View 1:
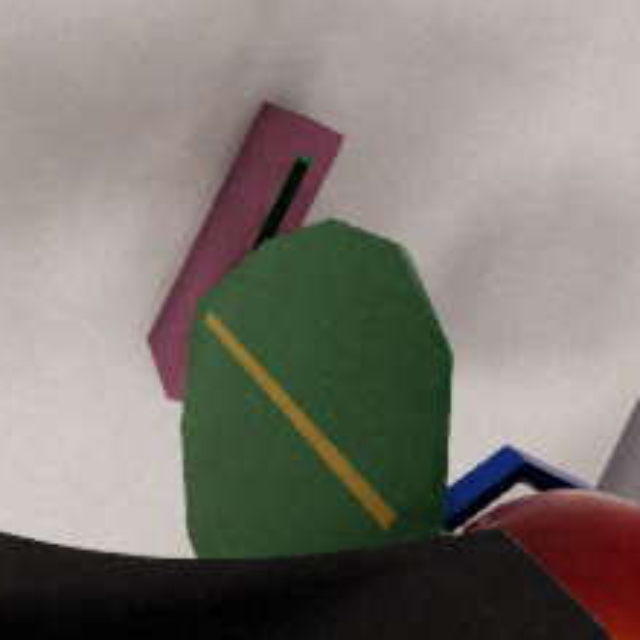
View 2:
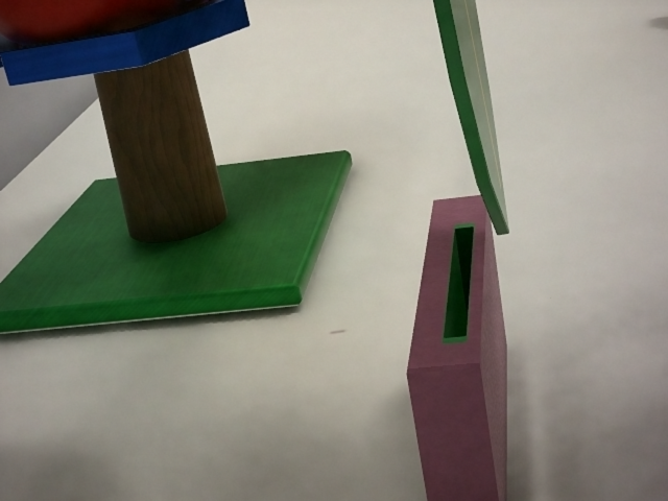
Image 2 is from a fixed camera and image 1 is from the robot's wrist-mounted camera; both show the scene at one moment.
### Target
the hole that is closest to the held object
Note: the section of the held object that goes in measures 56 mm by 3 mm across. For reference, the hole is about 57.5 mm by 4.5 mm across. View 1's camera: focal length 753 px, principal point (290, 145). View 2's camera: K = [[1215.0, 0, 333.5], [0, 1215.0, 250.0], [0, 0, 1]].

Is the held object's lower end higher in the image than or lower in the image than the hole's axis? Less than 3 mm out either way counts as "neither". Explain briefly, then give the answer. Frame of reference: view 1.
Leading end at (200, 303), hole at (259, 249)
Gap along the axis ≈ 0.3 mm
Pushed straight in, it lands at (199, 303)
Its miss has a component of 46.9 px toward the bottom of the picture
Scale that way ≈ 3.28 px/mm
Offset = 46.9 / 3.28 = 14.3 mm
Answer: Lower

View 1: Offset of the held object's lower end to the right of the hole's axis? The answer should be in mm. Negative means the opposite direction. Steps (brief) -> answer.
Leading end at (200, 303), hole at (259, 249)
Gap along the axis ≈ 0.3 mm
Pushed straight in, it lands at (199, 303)
Its miss has a component of 61.0 px to the left
Scale that way ≈ 3.36 px/mm
Offset = 61.0 / 3.36 = 18.2 mm
Answer: -18.2

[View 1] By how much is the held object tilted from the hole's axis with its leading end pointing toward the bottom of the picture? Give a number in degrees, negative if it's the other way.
2

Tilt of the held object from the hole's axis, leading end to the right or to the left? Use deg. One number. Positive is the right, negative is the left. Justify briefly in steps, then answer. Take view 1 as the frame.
Leading end at (200, 303)
50 mm back along its center line: (262, 373)
If it were straight, that would be at (245, 383)
The difference has a component of 17.6 px to the right
At about 4.28 px/mm, that's 17.6 / 4.28 = 4.1 mm
Its tail end leans asin(4.1 / 50) = 5° that way, so its leading end points to the left
Answer: -5

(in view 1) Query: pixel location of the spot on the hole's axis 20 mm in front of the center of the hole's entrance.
(280, 271)

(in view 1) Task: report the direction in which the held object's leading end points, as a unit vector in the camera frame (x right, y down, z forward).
[-0.39, -0.13, 0.91]

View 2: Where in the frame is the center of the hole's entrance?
(460, 276)

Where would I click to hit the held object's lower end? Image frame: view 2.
(503, 234)

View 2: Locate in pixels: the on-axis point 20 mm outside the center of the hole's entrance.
(448, 191)

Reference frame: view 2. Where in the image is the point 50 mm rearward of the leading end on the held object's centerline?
(463, 29)

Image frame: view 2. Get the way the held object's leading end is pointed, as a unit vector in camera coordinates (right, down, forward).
[0.23, 0.88, 0.42]

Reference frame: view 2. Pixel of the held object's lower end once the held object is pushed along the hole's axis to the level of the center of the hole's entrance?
(503, 235)
